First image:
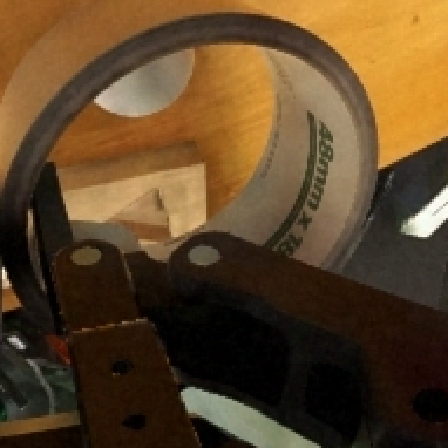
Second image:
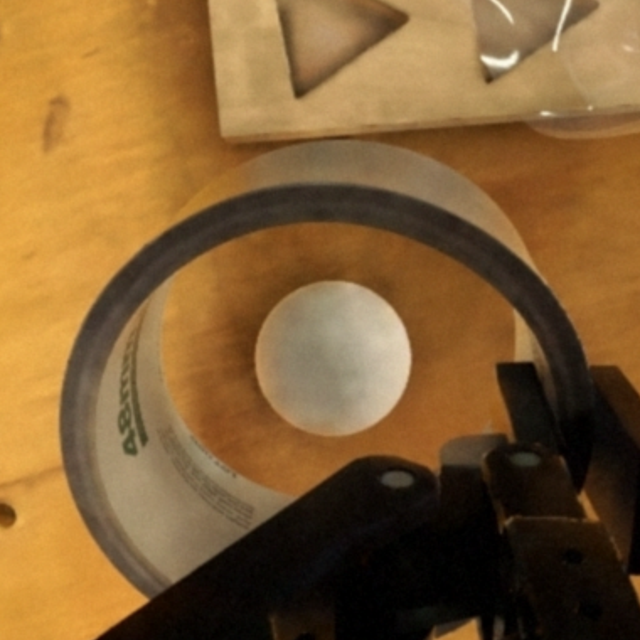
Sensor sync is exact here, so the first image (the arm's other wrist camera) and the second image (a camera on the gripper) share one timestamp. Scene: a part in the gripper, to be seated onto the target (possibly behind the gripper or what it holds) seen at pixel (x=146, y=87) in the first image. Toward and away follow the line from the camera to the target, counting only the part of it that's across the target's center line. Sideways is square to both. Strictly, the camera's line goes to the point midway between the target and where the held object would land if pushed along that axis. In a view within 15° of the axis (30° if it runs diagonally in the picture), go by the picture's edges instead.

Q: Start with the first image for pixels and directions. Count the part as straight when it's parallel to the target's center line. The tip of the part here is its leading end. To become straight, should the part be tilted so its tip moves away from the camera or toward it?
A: It should be tilted so its tip moves toward the camera.

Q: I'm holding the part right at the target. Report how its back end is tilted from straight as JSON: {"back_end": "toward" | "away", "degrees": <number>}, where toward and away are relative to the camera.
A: {"back_end": "toward", "degrees": 13}

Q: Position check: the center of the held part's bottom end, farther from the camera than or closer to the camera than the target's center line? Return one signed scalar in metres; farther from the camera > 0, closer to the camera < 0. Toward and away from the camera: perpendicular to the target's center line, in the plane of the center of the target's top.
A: 0.0071

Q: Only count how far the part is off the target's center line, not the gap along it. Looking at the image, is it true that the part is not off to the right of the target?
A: Yes

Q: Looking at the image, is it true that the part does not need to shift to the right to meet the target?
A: No

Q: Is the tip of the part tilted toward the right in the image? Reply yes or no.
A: no

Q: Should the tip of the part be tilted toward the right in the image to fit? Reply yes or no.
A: yes
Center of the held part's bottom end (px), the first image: (154,134)
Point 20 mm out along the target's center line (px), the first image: (161,126)
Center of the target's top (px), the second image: (333,368)
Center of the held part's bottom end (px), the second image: (335,343)
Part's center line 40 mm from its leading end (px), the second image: (322,421)
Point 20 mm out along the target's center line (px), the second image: (333,381)
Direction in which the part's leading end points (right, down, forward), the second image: [0.01, -0.35, 0.94]
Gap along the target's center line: 0.0139 m
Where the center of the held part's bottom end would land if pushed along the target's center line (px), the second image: (335,337)
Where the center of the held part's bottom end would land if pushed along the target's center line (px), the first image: (145,108)

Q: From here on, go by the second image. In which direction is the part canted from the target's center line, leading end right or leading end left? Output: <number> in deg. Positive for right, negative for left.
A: 3

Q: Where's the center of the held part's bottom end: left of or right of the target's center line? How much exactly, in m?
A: Right, 0.0006 m

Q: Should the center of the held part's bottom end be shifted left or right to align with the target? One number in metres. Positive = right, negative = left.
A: -0.0006
